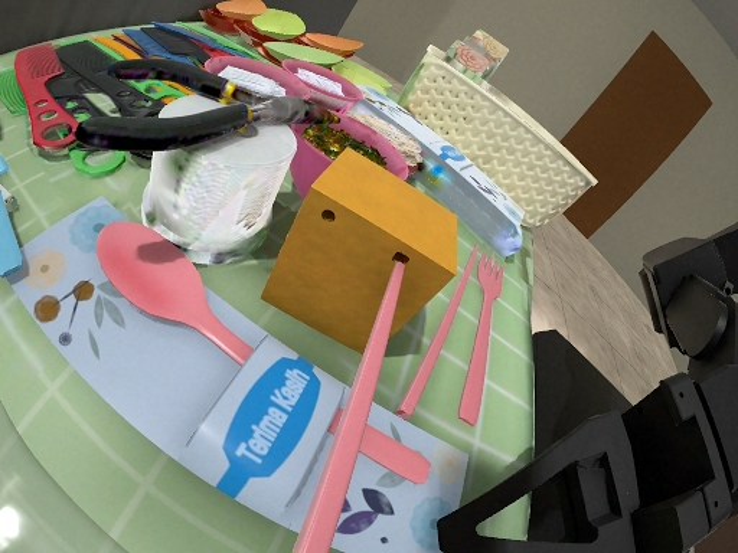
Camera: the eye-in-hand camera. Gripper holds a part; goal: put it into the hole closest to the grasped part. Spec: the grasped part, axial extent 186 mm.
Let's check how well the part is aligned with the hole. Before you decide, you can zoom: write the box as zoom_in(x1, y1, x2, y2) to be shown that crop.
zoom_in(330, 180, 480, 330)
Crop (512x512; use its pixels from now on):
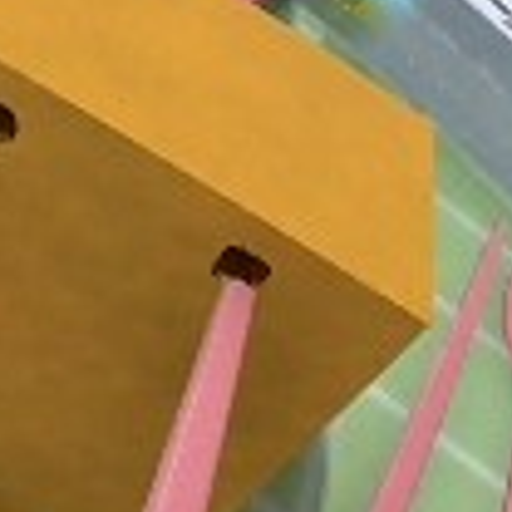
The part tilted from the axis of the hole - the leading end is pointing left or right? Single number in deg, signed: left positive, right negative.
-1
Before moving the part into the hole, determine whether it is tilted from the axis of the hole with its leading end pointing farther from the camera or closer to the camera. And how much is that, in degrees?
0 deg
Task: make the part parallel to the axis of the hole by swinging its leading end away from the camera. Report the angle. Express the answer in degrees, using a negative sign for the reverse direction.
0
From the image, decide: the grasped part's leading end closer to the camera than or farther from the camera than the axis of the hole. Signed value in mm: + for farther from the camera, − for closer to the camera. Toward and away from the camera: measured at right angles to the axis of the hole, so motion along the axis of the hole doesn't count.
2.6
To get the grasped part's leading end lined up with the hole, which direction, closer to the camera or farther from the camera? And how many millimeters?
Closer, 2.6 mm
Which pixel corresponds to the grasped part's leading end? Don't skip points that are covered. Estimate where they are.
(237, 293)
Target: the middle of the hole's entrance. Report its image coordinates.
(240, 270)
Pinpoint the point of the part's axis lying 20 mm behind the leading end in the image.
(197, 431)
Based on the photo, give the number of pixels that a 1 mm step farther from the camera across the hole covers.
8.3
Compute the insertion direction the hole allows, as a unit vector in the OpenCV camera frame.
[0.22, -0.62, 0.76]
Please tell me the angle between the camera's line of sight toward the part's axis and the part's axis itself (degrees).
37 deg
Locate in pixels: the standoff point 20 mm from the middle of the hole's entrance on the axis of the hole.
(206, 408)
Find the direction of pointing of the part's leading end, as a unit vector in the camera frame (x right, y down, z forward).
[0.24, -0.61, 0.76]
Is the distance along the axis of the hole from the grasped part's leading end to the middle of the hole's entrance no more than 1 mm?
Yes
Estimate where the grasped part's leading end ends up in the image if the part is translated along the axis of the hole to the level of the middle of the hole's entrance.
(238, 291)
